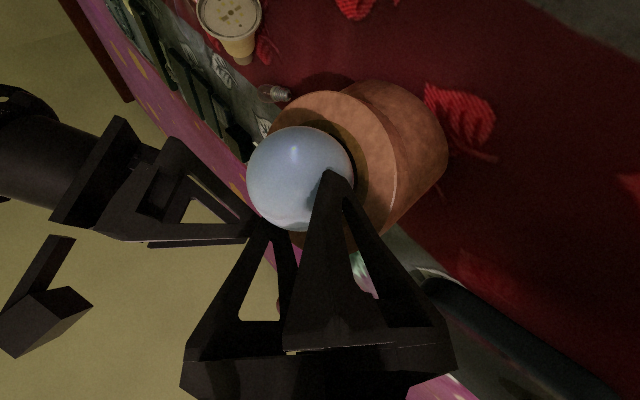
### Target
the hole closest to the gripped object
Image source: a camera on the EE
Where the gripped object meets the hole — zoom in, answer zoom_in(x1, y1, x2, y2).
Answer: zoom_in(230, 60, 420, 250)
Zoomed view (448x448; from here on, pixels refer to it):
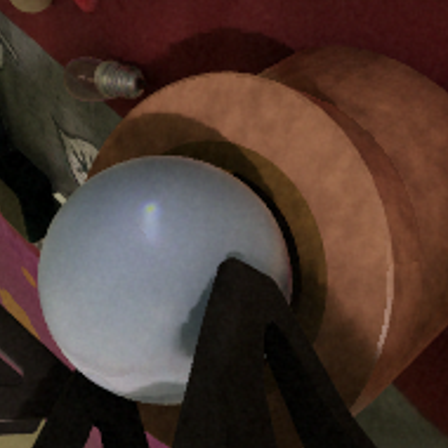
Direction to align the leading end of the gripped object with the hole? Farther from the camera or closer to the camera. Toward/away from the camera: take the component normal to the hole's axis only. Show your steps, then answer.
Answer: Leading end at [195, 277], hole at [201, 277]
Gap along the axis ≈ 10.0 mm
Pushed straight in, it lands at [217, 275]
Its miss has a component of 16.4 px closer to the camera
Scale that way ≈ 2.92 px/mm
Offset = 16.4 / 2.92 = 5.6 mm
=> Farther
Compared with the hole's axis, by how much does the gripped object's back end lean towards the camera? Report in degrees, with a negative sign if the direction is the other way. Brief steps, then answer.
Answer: Leading end at [195, 277]
30 mm back along its center line: [115, 288]
If it were straight, that would be at [115, 285]
The difference has a component of 0.6 px farther from the camera
At about 3.24 px/mm, that's 0.6 / 3.24 = 0.2 mm
Its back end leans asin(0.2 / 30) = 0° that way
=> 0
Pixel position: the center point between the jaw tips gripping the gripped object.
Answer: [166, 323]
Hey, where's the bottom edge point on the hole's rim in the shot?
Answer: [213, 386]
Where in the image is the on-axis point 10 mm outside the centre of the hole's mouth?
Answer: [179, 280]
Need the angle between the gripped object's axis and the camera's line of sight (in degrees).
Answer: 37
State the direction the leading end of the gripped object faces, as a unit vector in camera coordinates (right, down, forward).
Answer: [0.58, -0.16, 0.80]
